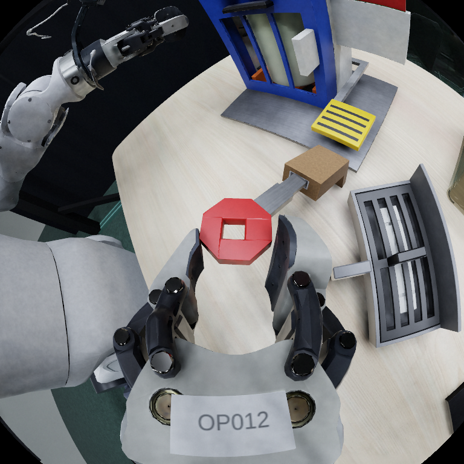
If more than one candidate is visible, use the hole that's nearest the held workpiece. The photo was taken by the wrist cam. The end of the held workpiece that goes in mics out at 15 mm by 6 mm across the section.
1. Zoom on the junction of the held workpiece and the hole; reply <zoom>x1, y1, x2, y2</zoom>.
<zoom>230, 140, 330, 240</zoom>
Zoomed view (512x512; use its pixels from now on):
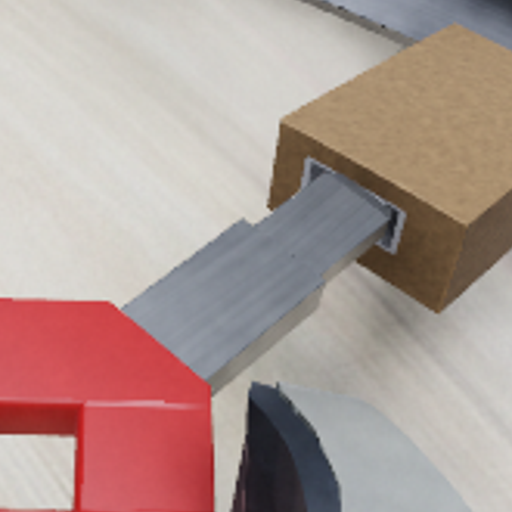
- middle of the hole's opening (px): (350, 204)
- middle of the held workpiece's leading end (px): (366, 194)
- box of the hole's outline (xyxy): [304, 161, 399, 249]
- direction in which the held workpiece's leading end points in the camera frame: [0.75, -0.59, 0.29]
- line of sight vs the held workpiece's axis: 49°
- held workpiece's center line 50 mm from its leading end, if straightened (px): (127, 360)
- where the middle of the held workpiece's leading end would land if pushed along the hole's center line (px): (373, 189)
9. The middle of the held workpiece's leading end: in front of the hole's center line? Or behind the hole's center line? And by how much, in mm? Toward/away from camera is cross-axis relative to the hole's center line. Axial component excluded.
in front, 5.6 mm
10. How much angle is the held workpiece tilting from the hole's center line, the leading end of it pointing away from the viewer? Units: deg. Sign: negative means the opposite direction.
-7
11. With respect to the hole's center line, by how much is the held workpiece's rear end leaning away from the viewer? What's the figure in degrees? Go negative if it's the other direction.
+7
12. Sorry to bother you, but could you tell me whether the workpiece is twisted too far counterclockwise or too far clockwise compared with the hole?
Clockwise
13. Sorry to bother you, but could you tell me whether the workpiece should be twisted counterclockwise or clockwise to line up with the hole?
Counterclockwise
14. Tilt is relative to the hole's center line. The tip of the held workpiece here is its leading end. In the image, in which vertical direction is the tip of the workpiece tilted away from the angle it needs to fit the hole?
Up
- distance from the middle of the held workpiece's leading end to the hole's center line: 5.6 mm
